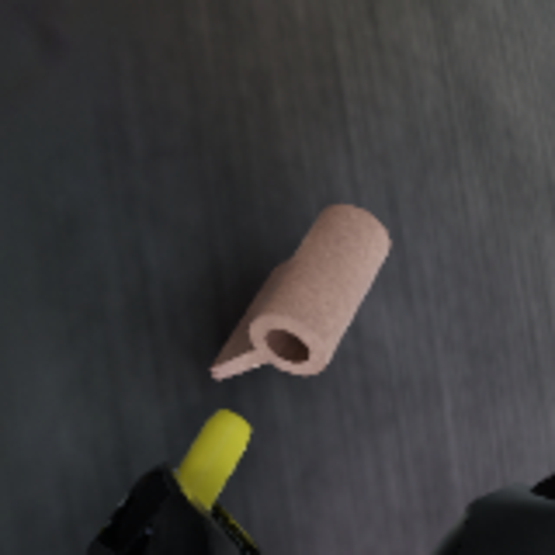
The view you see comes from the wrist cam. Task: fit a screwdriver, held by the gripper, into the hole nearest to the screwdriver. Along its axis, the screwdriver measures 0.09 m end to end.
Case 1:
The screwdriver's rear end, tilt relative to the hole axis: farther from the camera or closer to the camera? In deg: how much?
11 degrees farther
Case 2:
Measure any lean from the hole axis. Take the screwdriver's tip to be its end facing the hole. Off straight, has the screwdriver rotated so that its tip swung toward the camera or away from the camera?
Toward the camera
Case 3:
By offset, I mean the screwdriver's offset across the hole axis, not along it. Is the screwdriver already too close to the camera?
Yes
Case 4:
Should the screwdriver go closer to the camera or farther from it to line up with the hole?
Farther
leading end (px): (234, 420)
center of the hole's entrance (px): (287, 346)
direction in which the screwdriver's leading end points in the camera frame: [0.47, -0.80, 0.38]
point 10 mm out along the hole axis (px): (264, 384)
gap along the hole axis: 21.1 mm
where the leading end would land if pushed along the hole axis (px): (285, 336)
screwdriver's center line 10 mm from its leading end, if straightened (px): (208, 464)
